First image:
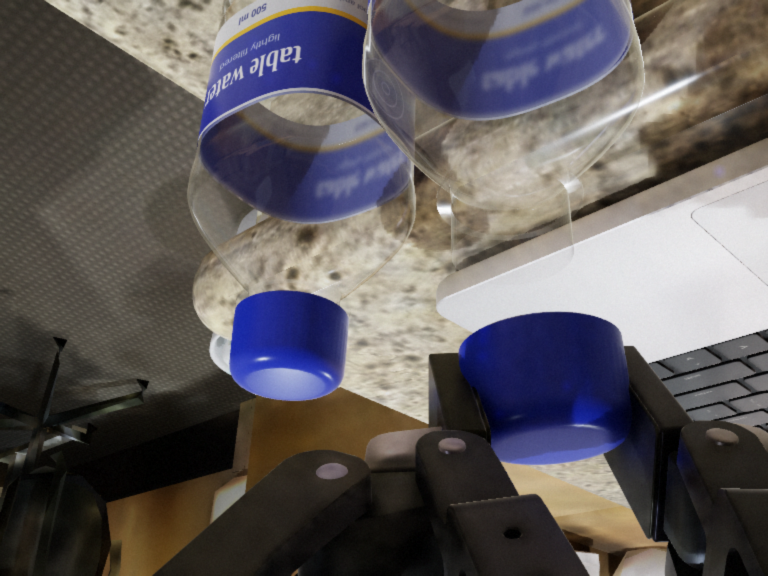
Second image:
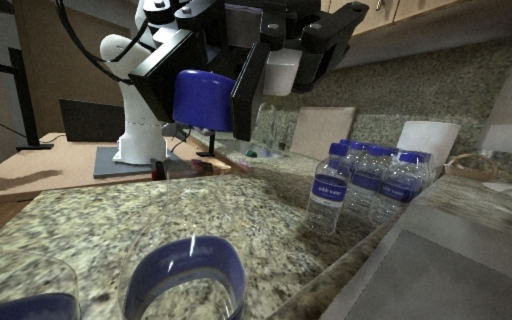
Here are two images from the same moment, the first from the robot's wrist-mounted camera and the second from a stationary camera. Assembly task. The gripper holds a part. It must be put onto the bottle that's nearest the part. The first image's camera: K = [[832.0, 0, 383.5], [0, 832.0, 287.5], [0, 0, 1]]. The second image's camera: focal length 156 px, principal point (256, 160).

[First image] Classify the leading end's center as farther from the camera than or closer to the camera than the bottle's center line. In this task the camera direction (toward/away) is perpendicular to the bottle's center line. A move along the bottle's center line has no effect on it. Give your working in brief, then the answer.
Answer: The first image: leading end at (538, 346), bottle at (512, 255)
The second image: leading end at (210, 125), bottle at (197, 170)
Let g be the gap along the axis, d the offset away from the first image's camera, and s the offset to the right in the first image
s ≈ 4.2 mm
In the first image it looks 17.8 mm out along the axis: 0.86 g + 0.51 d - 0.01 s = 17.8
In the second image it looks 21.2 mm out along the axis: 0.94 g - 0.32 d - 0.09 s = 21.2
Solving: g = 22.1 mm, d = -2.4 mm
Answer: closer
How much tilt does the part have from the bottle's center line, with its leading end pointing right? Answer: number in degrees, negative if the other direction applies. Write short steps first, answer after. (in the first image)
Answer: Leading end at (538, 346)
20 mm back along its center line: (551, 446)
If it were straight, that would be at (545, 446)
The difference has a component of 6.1 px right
At about 5.58 px/mm, that's 6.1 / 5.58 = 1.1 mm
Its back end leans asin(1.1 / 20) = 3° that way, so its leading end points left
Answer: -3
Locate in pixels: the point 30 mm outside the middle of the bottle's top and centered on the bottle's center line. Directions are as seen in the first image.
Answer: (519, 389)
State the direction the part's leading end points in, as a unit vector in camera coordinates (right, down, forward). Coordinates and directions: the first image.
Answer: [-0.03, -0.88, 0.47]
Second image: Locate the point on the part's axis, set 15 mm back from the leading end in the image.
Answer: (214, 91)
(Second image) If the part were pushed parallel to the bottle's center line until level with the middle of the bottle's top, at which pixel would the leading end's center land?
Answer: (207, 170)
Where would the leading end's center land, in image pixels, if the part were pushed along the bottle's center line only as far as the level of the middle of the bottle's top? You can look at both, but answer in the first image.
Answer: (532, 248)
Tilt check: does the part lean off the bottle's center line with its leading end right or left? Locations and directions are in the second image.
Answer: left
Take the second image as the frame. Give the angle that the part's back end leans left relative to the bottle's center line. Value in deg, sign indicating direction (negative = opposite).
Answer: -3
